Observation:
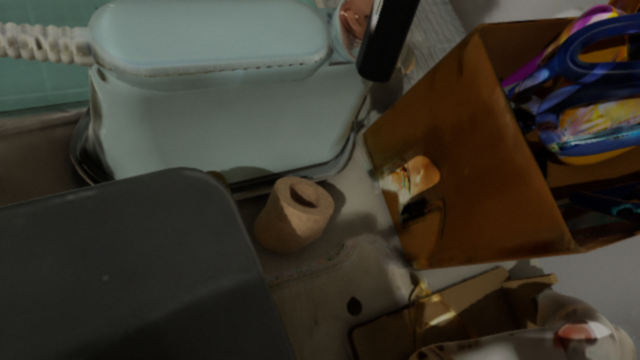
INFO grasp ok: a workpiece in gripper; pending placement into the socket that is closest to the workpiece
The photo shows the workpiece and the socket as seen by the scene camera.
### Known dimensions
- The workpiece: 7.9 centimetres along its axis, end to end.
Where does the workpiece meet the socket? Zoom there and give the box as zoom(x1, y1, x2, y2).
zoom(200, 0, 500, 300)
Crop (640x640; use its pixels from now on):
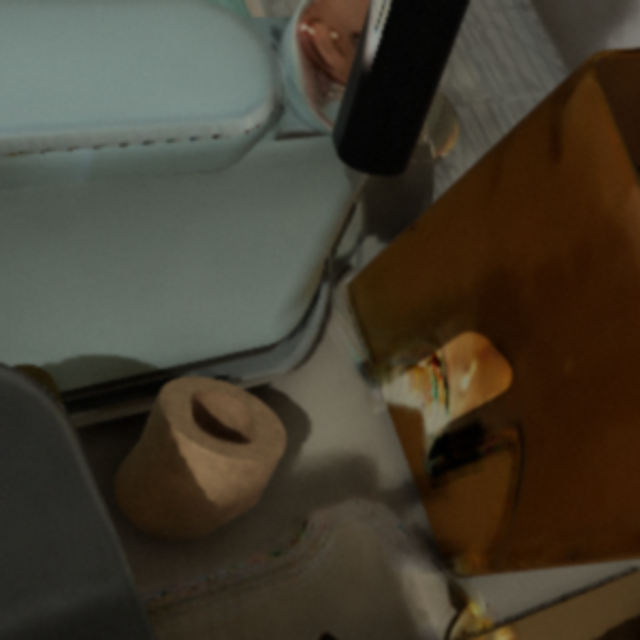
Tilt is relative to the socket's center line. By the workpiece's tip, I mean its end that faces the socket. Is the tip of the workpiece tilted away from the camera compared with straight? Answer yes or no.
yes
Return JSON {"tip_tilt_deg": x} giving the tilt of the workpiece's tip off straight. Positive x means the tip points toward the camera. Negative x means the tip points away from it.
{"tip_tilt_deg": -13.8}
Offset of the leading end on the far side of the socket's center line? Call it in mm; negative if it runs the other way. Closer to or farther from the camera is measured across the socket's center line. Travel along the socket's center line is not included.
-4.2
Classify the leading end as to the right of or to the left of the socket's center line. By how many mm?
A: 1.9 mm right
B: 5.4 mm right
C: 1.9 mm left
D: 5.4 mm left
B
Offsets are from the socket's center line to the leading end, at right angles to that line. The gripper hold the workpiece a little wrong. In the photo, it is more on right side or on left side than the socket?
Right side
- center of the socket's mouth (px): x=223, y=416
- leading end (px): x=368, y=154
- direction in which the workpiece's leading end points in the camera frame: [-0.20, 0.72, 0.66]
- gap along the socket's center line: 80.2 mm
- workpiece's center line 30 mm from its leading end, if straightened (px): x=431, y=18
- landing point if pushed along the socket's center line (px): x=238, y=432
